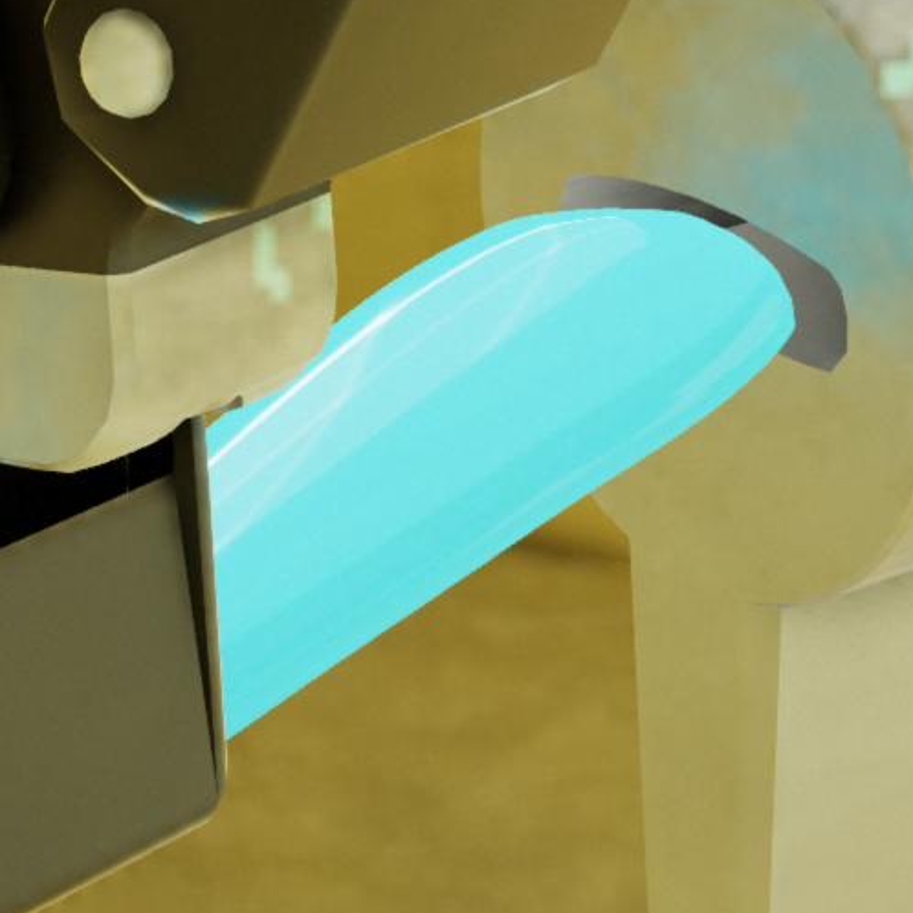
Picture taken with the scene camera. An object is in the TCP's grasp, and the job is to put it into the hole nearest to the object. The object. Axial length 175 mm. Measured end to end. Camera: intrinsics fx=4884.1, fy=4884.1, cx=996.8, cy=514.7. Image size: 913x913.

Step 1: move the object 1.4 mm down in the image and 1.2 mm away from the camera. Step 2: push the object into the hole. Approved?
No. Tilt the object's back end 14.4° up in the image and 10.4° away from the camera, pivoting on its leading end. Then make that move, and guide it straight in.

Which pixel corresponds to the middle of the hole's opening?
(699, 260)

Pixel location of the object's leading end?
(684, 242)

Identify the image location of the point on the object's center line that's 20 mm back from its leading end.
(500, 377)

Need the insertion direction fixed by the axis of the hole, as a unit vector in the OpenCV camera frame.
[0.73, -0.25, 0.64]

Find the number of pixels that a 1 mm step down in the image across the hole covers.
15.6

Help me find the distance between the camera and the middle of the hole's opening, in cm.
31.5 cm

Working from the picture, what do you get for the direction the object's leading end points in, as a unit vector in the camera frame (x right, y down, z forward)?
[0.52, -0.45, 0.73]

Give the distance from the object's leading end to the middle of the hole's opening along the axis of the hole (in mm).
1.7

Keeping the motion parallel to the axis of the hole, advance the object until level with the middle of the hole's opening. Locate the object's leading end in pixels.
(704, 236)

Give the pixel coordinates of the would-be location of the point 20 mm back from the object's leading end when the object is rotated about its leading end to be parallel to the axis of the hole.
(434, 310)
